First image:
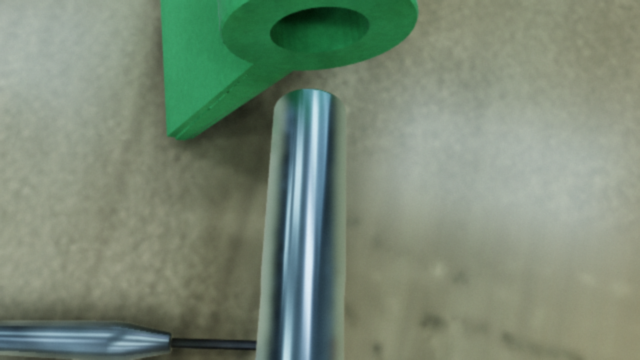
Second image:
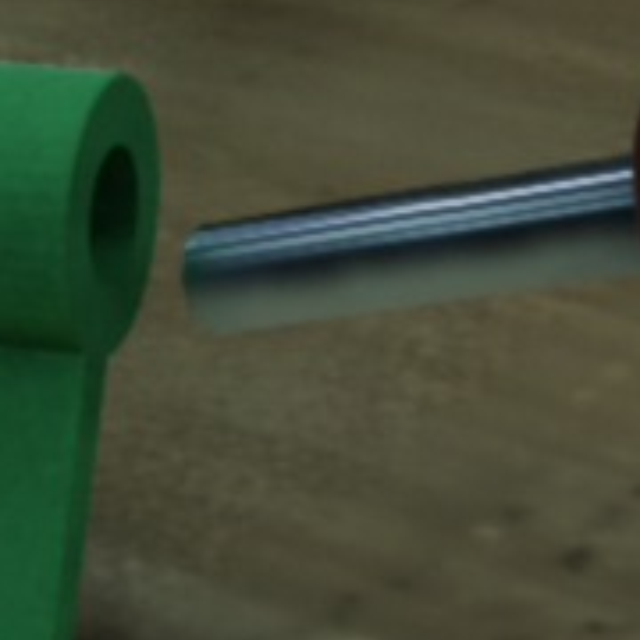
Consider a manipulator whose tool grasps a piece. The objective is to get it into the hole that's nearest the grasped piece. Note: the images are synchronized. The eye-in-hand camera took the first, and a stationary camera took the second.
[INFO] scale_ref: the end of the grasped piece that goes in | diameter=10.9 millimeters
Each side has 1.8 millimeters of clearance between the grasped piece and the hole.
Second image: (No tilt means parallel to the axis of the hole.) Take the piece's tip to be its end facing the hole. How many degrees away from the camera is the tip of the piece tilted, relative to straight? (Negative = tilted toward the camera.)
15.9°
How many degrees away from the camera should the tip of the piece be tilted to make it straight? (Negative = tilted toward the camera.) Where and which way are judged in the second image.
-15.9°
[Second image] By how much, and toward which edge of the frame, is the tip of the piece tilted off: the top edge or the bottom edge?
12.7° toward the bottom edge
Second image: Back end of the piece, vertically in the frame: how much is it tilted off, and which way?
12.7°, up
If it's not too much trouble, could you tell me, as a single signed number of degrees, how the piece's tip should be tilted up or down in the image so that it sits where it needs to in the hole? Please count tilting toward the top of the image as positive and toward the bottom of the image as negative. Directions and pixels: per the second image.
+12.7°
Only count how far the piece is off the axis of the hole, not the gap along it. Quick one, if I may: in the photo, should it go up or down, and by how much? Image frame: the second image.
Up, 5.2 mm
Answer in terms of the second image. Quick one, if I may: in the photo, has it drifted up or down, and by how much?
Down, 5.2 mm
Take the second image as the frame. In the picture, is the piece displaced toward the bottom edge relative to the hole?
Yes
